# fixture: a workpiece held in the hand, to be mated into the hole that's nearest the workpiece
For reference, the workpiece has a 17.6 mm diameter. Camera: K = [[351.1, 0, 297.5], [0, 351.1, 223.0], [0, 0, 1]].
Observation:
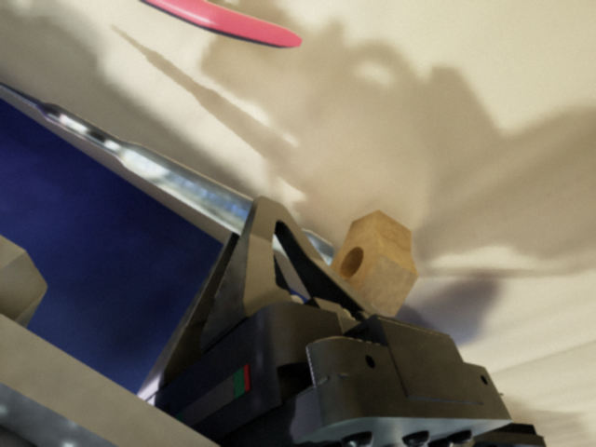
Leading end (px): (322, 259)
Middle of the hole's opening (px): (351, 262)
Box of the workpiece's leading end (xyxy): [311, 243, 334, 274]
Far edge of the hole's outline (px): (343, 258)
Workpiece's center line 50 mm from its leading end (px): (234, 211)
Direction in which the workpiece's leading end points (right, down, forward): [0.79, 0.46, 0.41]
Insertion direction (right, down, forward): [0.82, 0.48, 0.31]
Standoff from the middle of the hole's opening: 20 mm
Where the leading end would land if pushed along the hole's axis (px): (353, 276)
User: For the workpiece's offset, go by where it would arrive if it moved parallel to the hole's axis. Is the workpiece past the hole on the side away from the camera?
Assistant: No
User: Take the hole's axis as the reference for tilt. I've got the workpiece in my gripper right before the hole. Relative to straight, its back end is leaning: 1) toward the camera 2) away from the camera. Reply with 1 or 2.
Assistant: 1
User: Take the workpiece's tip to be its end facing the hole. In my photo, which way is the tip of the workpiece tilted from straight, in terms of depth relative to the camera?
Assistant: Away from the camera
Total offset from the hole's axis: 10 mm
